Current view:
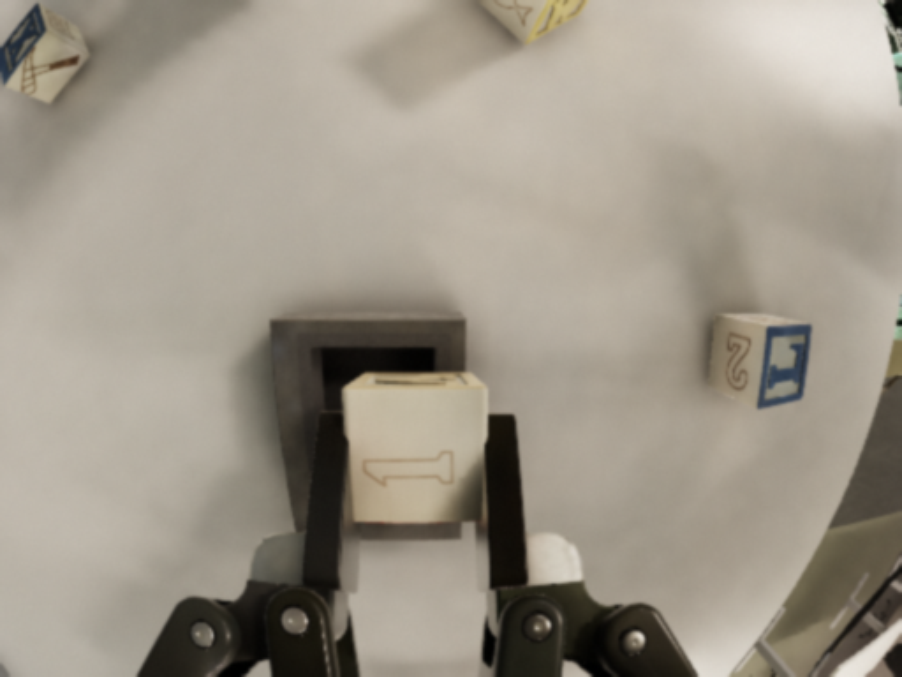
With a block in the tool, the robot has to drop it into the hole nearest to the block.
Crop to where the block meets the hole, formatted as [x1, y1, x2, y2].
[210, 250, 600, 640]
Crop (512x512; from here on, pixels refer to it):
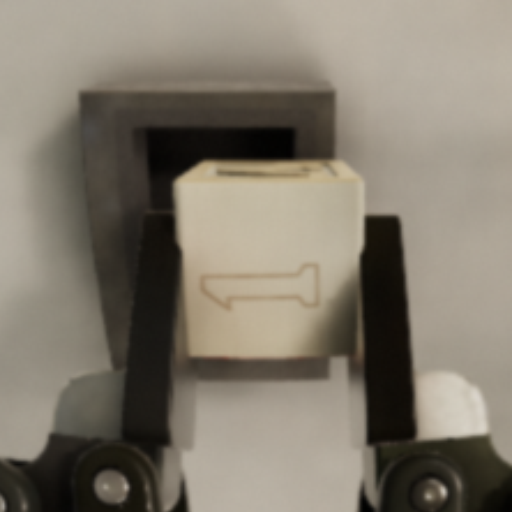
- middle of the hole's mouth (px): [215, 207]
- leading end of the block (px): [273, 231]
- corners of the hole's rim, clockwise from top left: [131, 126], [296, 126], [296, 279], [144, 278]
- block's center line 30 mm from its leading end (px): [270, 275]
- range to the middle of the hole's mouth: 11.9 cm
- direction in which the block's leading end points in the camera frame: [-0.06, -0.02, 1.00]
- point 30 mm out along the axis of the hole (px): [198, 267]
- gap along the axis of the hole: 5.2 mm
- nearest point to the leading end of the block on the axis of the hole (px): [213, 215]
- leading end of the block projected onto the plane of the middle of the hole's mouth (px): [272, 222]

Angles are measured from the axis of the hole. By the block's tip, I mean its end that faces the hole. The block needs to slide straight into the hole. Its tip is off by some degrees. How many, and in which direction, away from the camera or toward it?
9 degrees, away from the camera.

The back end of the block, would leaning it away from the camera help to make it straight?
Yes

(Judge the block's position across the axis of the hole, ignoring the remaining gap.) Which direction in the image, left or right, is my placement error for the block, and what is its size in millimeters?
Right, 12.9 mm

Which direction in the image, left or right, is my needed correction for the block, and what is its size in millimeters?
Left, 12.9 mm

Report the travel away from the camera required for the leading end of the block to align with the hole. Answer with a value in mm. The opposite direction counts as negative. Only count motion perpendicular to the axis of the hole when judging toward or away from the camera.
-1.7

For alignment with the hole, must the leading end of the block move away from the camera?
no

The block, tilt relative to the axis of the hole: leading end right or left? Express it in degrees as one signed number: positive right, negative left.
2

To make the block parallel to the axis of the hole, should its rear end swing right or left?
right

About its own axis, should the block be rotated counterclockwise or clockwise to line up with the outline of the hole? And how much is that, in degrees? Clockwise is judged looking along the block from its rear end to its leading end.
0 degrees

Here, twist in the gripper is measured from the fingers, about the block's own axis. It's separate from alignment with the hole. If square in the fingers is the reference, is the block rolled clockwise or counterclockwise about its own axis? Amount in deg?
counterclockwise, 1 degree
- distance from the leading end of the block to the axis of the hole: 13.0 mm
